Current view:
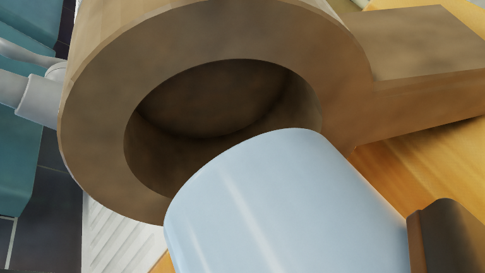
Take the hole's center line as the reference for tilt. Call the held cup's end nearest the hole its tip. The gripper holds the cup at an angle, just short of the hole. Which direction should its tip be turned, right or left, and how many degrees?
Right, 14 degrees
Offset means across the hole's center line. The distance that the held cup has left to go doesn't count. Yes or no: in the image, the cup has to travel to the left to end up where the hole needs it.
Yes
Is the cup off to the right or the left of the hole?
It's off to the right.
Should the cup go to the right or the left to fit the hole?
It should go to the left.
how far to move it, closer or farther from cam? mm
closer, 4.0 mm
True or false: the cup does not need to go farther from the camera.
True
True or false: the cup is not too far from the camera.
False
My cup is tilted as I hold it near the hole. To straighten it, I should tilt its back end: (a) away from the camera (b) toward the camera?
b
